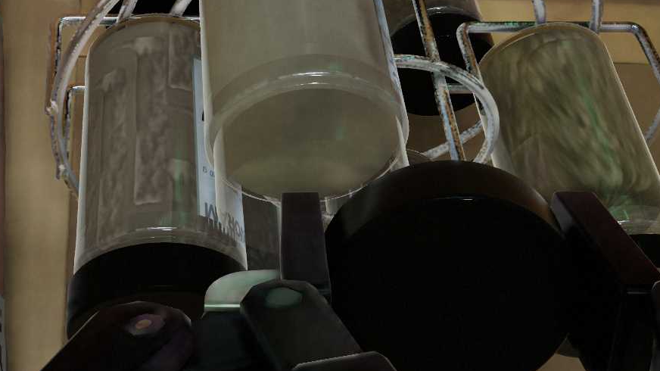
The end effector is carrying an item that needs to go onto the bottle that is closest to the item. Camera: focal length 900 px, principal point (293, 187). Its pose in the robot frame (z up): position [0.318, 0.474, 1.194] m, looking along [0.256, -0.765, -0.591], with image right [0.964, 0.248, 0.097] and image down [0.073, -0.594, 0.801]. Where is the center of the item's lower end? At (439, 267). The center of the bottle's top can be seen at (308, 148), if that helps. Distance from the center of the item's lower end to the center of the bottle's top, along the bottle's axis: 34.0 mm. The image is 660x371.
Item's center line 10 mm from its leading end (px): (447, 300)
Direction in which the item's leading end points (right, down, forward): [0.00, -0.51, 0.86]
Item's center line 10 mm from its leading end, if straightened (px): (450, 315)
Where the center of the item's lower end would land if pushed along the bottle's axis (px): (407, 126)
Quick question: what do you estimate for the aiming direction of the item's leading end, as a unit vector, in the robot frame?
[0.19, -0.36, -0.91]
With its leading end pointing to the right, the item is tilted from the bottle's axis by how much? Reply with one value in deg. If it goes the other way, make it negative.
1
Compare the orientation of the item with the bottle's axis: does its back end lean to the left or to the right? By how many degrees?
Left, 1°
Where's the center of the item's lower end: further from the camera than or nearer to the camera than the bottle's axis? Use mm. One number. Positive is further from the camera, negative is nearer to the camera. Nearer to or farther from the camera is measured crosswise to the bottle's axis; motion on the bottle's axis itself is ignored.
-1.4
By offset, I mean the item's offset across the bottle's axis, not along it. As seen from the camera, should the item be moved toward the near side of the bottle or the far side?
far
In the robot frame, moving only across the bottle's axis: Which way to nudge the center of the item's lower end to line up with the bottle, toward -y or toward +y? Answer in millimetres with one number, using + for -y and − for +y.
9.9
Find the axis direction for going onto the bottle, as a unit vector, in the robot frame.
[0.00, 0.00, -1.00]
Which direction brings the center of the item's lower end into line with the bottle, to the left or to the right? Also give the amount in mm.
Left, 21.0 mm
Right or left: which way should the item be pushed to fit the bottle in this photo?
It should be pushed to the left.
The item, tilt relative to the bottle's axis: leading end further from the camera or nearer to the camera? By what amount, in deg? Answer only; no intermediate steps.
Further, 24°
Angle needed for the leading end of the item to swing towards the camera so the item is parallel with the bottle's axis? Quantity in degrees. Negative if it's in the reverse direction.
24
